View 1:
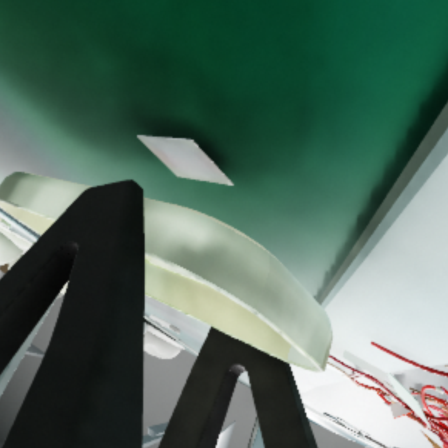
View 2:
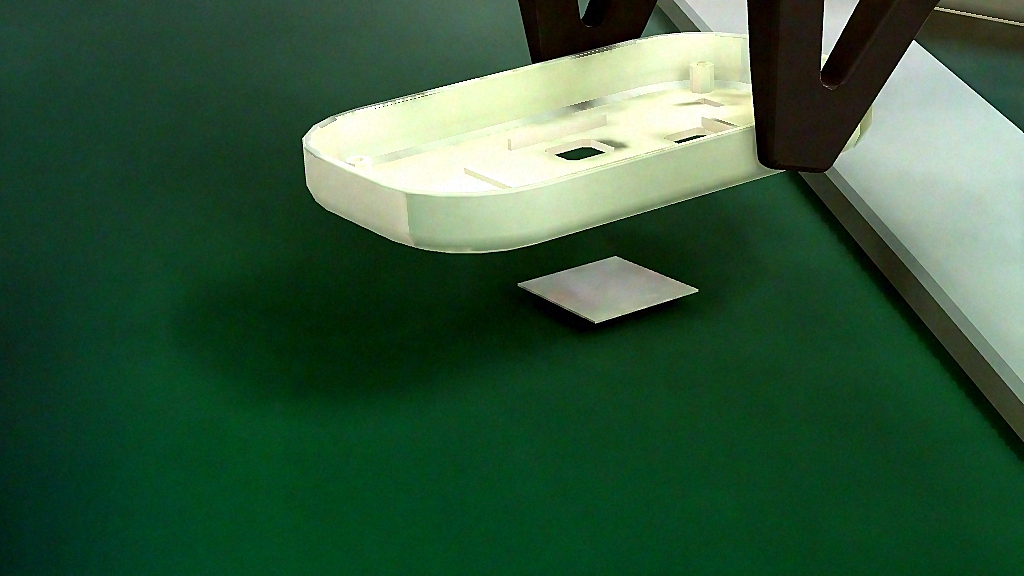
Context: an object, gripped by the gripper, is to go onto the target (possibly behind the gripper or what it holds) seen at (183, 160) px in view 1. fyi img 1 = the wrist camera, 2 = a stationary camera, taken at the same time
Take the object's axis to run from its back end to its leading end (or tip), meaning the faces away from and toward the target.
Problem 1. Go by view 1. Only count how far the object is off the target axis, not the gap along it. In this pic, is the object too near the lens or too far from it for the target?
Too far
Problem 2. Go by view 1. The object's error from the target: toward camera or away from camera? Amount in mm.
Away from camera, 2.8 mm.
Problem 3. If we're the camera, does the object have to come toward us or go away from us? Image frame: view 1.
toward us
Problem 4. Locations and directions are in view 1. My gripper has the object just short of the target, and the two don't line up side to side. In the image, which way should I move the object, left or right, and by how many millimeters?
Right, 1.0 mm
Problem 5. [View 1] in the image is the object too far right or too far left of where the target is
too far left
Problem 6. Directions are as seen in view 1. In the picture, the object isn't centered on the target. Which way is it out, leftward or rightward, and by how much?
Leftward, 1.0 mm
